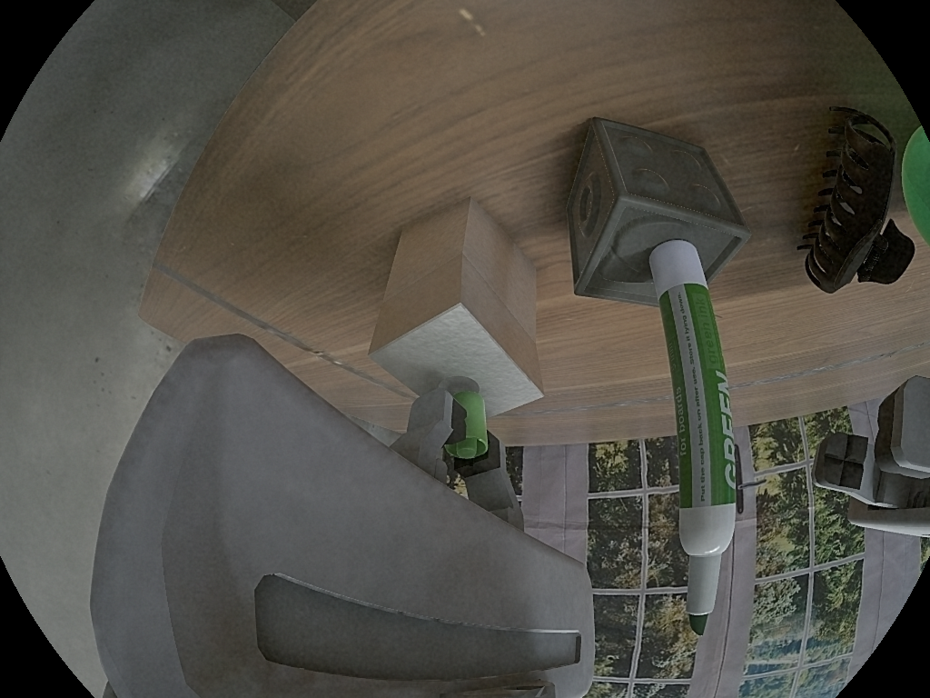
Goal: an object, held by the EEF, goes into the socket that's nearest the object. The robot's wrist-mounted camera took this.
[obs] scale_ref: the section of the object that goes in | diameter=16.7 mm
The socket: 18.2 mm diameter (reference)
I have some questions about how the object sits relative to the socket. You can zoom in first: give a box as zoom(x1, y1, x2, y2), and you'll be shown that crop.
zoom(410, 320, 530, 440)
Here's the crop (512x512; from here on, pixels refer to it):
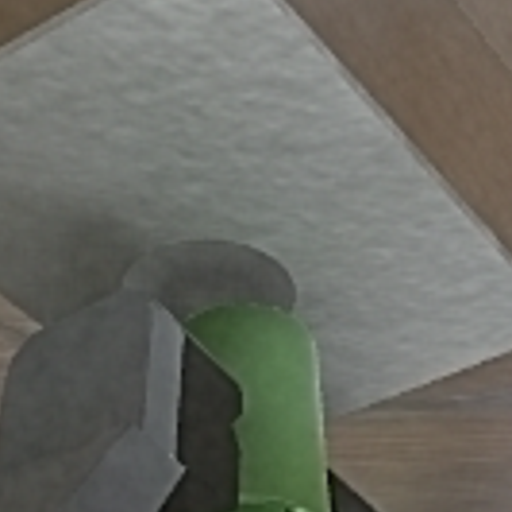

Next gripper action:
Tilt the object's rear end 4.0° to the far side, pivoting on its leading end. Shift the object 3.7 mm left and 4.5 mm to the near side. Then push it straight in.
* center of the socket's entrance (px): [208, 295]
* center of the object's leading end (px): [242, 350]
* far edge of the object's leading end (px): [241, 396]
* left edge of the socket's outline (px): [121, 293]
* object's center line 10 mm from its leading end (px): [242, 427]
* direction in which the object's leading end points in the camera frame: [0.01, -0.67, 0.74]
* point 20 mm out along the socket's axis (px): [203, 460]
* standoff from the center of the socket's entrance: 3.8 mm
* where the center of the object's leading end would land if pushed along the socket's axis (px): [243, 321]
